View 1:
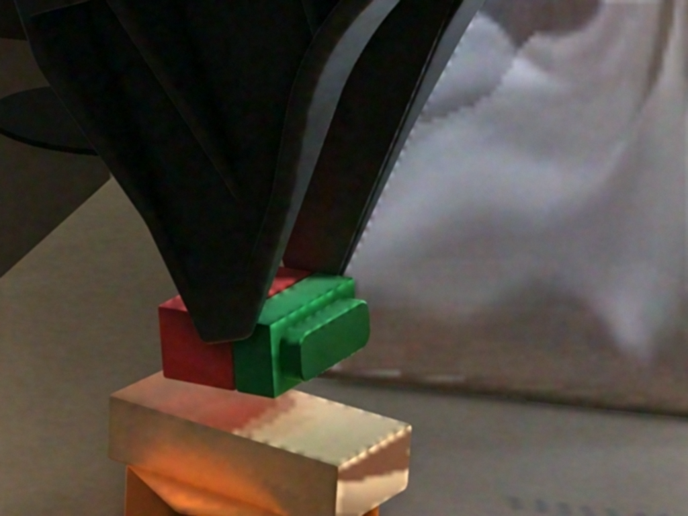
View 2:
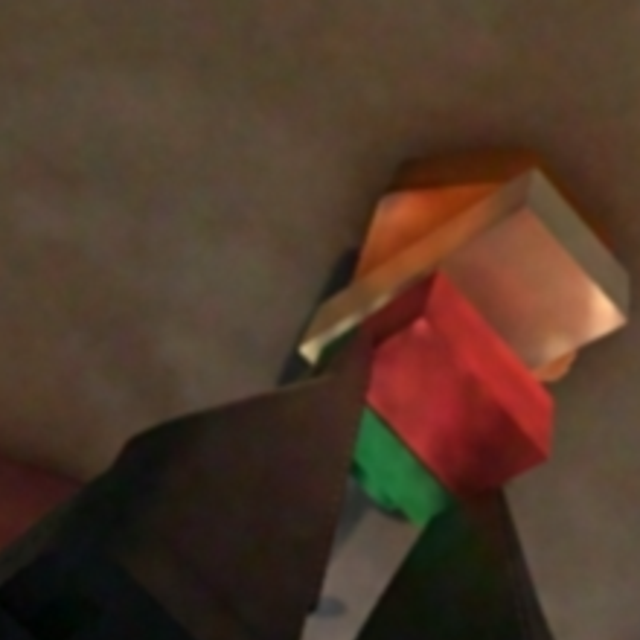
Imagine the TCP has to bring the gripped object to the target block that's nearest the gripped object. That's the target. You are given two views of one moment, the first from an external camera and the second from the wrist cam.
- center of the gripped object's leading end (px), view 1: (261, 363)
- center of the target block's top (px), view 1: (259, 408)
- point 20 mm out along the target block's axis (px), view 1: (264, 318)
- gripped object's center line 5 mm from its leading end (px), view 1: (260, 341)
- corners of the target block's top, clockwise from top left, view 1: (105, 393), (187, 355), (414, 423), (339, 466)
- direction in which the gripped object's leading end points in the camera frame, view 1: [0.05, 0.95, 0.32]
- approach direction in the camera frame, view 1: [-0.06, 0.95, 0.32]
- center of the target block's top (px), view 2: (451, 337)
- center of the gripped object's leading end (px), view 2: (436, 372)
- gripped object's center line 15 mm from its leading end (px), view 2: (421, 425)
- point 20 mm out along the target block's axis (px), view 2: (430, 412)
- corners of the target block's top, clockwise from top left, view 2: (294, 349), (526, 203), (631, 324), (391, 445)
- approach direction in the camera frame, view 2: [0.24, -0.50, 0.83]
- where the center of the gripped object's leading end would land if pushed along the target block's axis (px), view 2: (447, 335)
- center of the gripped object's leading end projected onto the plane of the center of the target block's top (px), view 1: (259, 409)
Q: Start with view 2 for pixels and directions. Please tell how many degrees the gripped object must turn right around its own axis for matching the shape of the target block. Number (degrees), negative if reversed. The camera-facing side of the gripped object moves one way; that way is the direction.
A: 0
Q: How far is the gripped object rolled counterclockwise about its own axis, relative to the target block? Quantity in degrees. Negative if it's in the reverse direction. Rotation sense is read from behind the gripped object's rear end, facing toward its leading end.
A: 0
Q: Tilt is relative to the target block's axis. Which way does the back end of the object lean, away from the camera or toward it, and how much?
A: Toward the camera, 6 degrees.
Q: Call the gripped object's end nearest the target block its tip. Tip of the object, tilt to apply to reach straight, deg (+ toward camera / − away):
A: 6°
